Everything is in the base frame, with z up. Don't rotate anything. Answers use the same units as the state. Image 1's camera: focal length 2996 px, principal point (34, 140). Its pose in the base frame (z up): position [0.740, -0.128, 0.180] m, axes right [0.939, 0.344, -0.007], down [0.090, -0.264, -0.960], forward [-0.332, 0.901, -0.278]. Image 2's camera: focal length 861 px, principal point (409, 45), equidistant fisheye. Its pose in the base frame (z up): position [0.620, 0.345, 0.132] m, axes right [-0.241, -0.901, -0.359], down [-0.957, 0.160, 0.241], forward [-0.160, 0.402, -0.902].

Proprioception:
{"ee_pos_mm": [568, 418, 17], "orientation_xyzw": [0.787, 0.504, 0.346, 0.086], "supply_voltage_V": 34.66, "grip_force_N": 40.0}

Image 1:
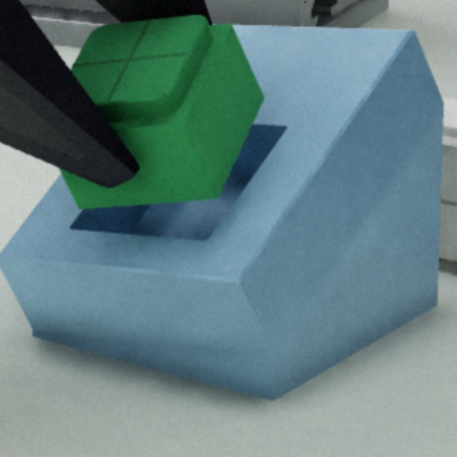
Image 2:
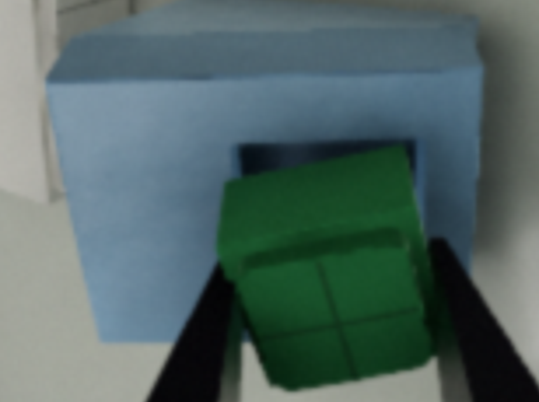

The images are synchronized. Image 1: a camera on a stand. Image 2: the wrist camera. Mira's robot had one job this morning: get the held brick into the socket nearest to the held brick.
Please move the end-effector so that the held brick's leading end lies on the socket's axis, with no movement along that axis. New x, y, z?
[566, 419, 17]

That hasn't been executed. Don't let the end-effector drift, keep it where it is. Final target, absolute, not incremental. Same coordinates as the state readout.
[568, 418, 17]
